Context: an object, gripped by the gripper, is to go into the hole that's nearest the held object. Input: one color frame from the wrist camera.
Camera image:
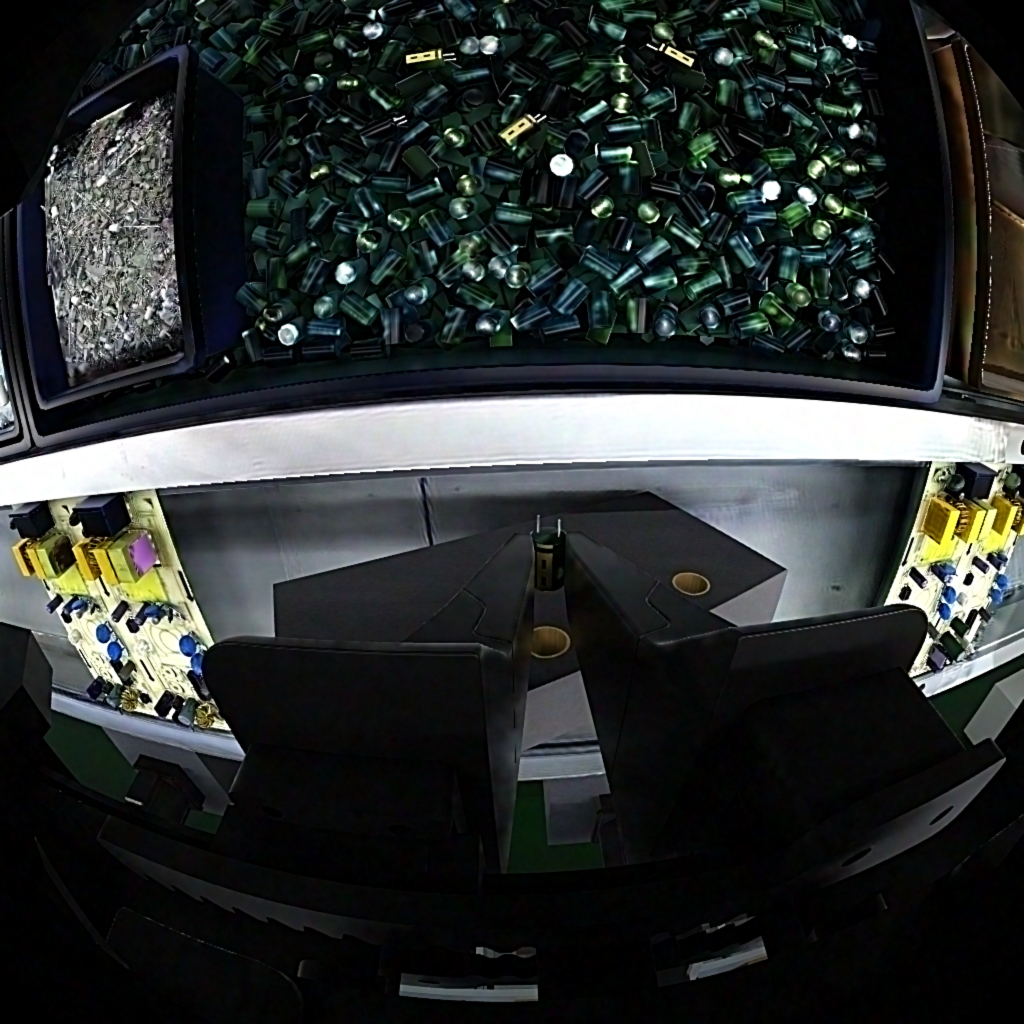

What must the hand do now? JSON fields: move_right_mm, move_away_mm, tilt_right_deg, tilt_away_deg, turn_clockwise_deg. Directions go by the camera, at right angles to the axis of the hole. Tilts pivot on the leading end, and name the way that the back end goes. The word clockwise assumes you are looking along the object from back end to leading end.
{"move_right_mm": 0.0, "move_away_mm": 4.5, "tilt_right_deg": 0, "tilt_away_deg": 0, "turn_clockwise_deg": 0}
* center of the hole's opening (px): (546, 641)
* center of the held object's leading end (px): (547, 583)
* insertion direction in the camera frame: [0.03, 0.90, 0.44]
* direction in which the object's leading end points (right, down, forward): [0.02, 0.90, 0.43]
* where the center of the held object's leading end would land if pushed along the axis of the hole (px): (546, 652)
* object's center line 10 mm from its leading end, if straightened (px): (548, 546)
